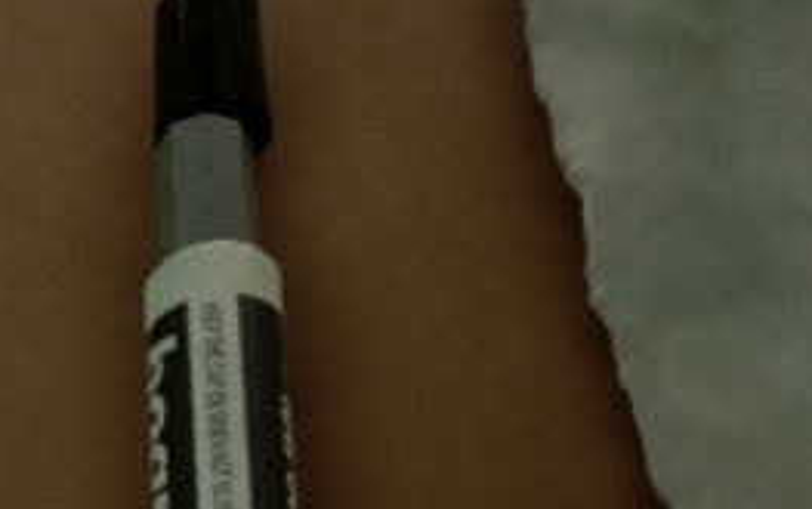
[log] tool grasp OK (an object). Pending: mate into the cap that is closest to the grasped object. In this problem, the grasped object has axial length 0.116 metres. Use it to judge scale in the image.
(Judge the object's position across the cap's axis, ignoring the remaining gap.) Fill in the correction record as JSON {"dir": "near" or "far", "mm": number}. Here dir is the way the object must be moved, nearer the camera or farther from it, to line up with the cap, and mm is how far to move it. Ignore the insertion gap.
{"dir": "far", "mm": 2}

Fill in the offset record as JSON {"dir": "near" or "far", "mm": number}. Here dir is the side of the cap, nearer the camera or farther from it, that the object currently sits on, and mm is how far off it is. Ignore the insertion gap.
{"dir": "near", "mm": 2}

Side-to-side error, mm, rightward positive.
-2 mm

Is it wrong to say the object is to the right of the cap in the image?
Yes

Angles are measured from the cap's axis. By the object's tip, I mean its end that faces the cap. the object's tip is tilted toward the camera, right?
no
